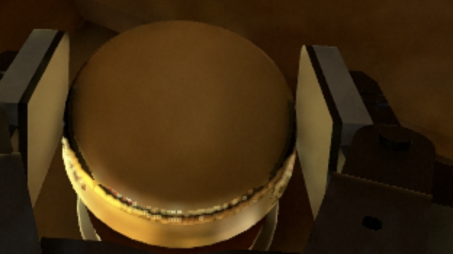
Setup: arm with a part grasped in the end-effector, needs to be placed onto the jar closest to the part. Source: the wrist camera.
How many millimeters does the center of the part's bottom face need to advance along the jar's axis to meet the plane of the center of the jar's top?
Can't tell exactly when looking along the axis: probably 0 to 15 mm. A look from the side would help.

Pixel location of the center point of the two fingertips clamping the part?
(182,88)

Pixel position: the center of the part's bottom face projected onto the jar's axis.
(177,166)

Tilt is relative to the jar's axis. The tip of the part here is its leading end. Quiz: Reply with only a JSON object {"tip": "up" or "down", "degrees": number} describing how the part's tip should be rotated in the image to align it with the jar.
{"tip": "up", "degrees": 15}

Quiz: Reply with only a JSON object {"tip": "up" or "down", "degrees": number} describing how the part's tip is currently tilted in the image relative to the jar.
{"tip": "down", "degrees": 15}

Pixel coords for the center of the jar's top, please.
(177,176)

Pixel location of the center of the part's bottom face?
(179,134)

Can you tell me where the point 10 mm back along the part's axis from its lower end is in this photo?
(180,109)

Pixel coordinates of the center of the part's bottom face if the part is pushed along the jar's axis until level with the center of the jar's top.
(179,146)

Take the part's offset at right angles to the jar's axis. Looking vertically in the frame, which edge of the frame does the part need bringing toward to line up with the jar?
The bottom edge

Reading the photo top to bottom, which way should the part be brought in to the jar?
Toward the bottom

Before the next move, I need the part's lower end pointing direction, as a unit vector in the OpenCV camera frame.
[-0.04, 0.72, 0.69]

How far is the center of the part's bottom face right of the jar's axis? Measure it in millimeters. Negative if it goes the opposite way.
0

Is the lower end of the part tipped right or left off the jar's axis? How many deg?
2° left
